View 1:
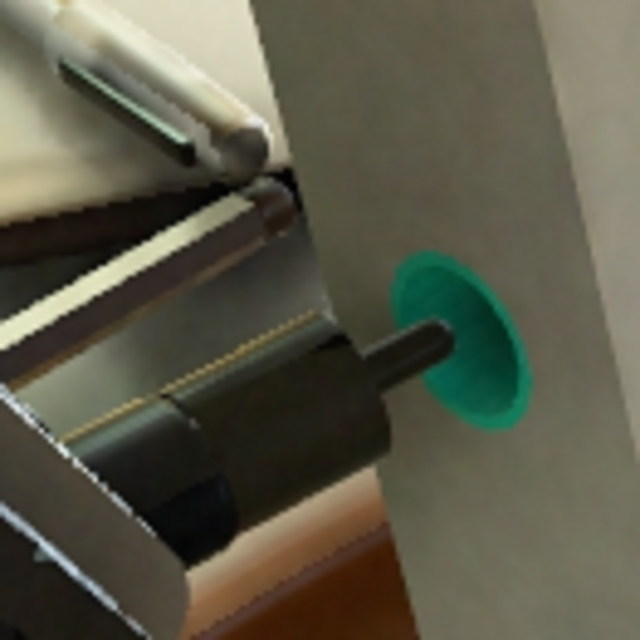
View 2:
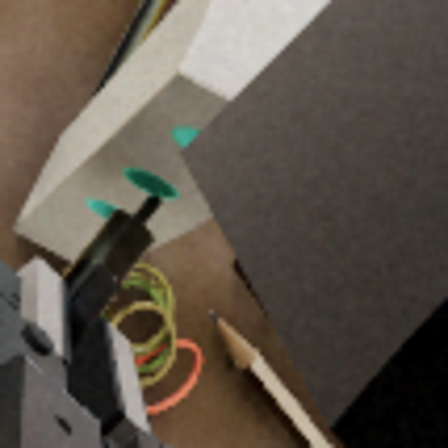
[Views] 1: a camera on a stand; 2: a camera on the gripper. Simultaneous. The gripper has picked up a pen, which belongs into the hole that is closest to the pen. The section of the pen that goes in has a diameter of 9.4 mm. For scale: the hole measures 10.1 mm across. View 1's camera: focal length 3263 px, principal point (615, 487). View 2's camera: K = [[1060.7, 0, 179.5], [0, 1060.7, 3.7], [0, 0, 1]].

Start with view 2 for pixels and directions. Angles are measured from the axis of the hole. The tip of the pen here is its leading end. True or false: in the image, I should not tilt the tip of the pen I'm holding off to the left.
False

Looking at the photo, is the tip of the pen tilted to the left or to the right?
To the right.

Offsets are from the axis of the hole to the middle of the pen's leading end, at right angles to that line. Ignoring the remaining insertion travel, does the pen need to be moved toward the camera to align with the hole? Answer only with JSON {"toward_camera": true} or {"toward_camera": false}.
{"toward_camera": false}

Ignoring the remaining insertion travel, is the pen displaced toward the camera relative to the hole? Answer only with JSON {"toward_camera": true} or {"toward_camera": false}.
{"toward_camera": true}

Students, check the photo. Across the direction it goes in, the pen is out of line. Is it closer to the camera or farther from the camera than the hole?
Closer

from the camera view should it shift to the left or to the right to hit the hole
to the left

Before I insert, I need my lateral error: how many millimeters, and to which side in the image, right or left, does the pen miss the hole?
2.3 mm, right
